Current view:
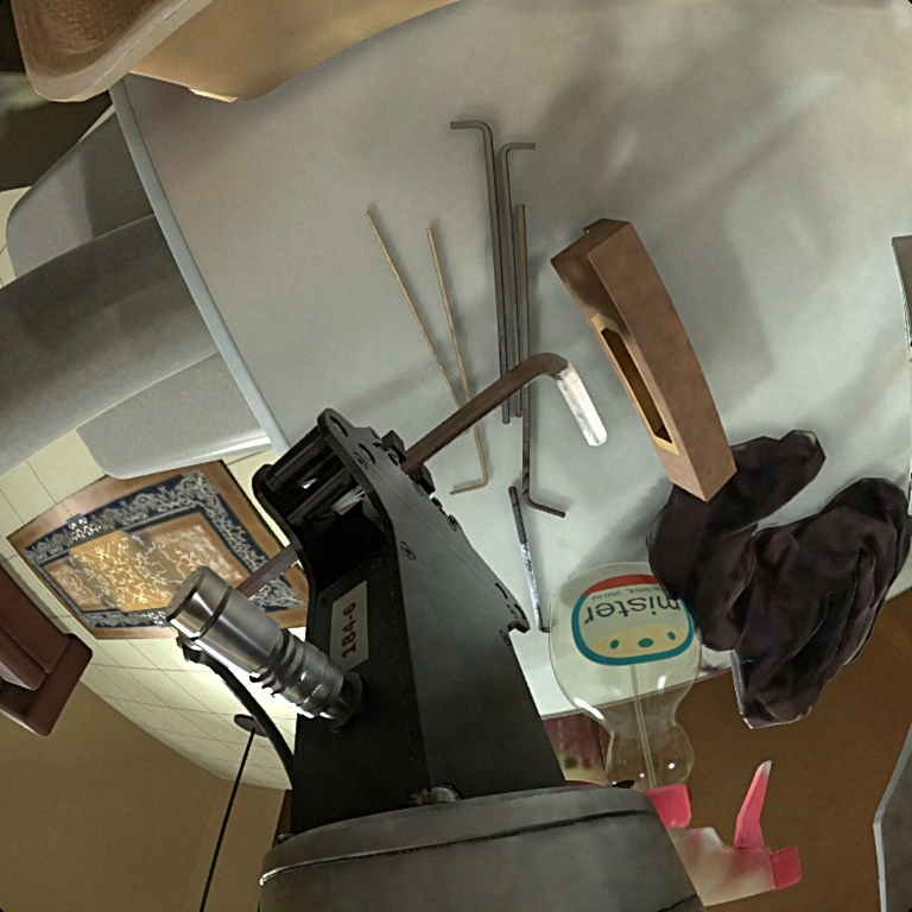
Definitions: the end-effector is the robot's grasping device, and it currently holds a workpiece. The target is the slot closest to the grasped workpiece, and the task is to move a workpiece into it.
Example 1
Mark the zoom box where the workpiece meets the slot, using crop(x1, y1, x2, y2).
crop(450, 230, 750, 530)
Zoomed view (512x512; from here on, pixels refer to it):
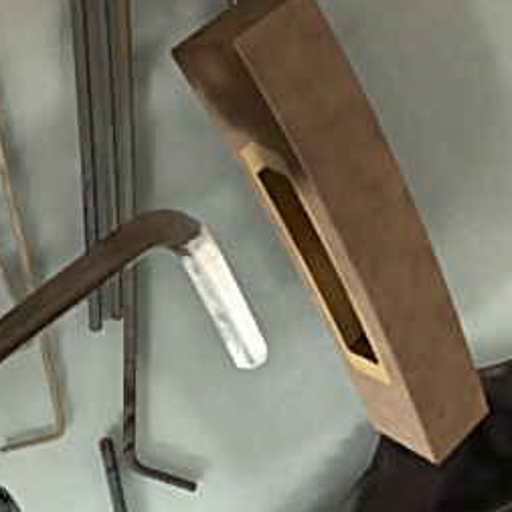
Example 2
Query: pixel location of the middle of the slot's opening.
(321, 269)
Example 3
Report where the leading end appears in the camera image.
(230, 269)
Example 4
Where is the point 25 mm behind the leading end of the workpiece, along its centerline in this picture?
(146, 332)
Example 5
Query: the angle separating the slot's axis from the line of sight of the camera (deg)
66
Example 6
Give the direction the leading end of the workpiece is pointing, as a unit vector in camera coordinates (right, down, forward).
[0.79, -0.60, -0.11]
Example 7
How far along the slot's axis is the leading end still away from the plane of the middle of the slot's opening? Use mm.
10.5 mm
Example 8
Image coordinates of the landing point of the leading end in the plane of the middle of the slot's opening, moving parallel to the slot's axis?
(261, 242)
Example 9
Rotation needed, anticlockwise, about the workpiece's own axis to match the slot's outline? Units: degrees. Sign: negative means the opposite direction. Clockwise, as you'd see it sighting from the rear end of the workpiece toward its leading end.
2
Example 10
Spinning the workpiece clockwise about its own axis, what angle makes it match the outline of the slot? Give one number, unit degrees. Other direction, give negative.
-2
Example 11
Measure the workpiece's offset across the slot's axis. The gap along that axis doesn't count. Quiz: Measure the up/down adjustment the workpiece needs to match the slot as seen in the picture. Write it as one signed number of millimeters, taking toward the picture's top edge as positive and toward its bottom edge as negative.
-13.5 mm
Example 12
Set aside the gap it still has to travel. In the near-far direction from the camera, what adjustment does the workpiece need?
Move it nearer the camera.
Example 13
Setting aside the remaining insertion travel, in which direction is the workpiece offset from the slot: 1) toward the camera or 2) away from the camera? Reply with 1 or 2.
2
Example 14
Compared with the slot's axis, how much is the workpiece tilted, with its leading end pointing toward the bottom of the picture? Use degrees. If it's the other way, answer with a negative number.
3
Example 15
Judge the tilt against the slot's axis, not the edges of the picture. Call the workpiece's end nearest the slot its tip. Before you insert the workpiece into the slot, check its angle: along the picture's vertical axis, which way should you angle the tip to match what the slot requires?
Up
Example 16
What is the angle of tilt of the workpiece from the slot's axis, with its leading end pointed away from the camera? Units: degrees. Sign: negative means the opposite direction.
-6
